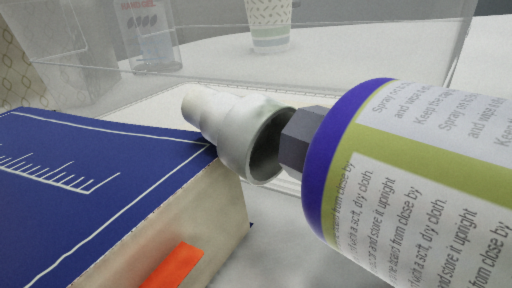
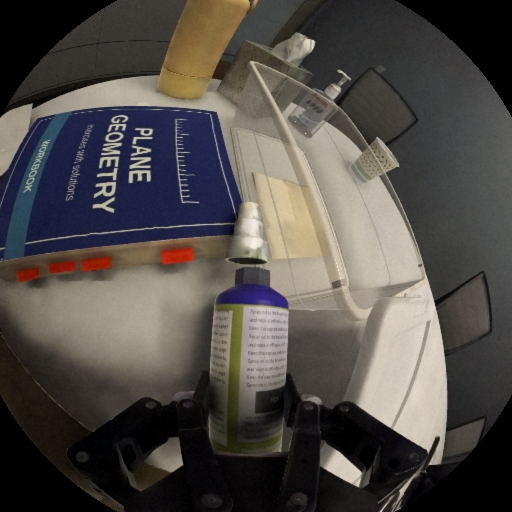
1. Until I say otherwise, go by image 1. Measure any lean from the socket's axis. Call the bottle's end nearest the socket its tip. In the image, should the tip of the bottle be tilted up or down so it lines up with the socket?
up
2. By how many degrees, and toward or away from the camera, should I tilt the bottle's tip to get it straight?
9 degrees, toward the camera.
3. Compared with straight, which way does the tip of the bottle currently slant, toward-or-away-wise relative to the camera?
Away from the camera
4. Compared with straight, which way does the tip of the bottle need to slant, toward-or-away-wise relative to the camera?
Toward the camera
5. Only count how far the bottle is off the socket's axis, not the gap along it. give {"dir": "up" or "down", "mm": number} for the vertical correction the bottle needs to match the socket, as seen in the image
{"dir": "down", "mm": 6.5}
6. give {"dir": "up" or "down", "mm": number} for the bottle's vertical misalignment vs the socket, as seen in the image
{"dir": "up", "mm": 6.5}
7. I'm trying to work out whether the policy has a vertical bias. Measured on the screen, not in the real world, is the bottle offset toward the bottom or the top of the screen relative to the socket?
Top
